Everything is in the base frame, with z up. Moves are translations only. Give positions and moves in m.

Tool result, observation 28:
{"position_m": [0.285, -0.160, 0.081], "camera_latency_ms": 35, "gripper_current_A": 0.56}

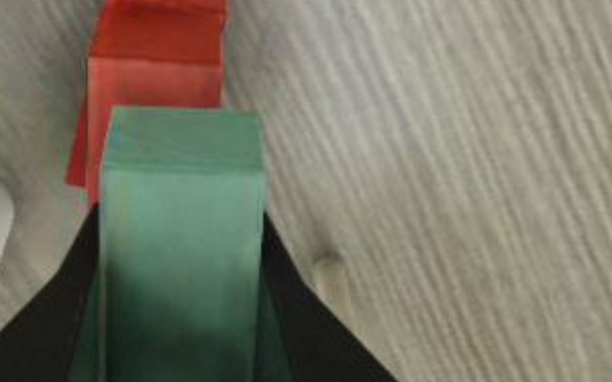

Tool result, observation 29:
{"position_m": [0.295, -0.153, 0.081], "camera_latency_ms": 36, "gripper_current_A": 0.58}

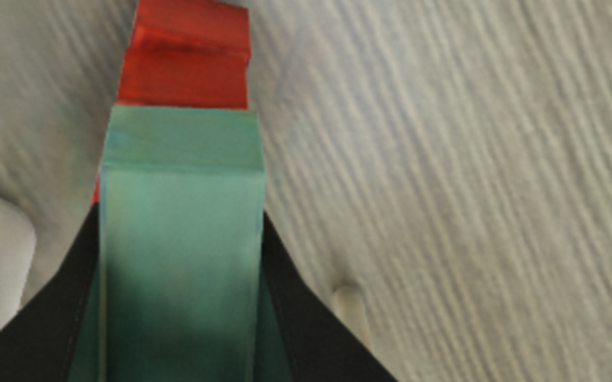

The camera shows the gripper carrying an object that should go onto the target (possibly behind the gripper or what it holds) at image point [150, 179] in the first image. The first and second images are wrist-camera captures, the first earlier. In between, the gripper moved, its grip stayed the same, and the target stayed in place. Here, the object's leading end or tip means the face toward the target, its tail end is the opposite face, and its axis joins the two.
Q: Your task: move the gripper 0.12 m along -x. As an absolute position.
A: [0.175, -0.153, 0.081]

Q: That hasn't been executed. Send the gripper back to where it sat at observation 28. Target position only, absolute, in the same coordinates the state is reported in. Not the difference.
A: [0.285, -0.160, 0.081]
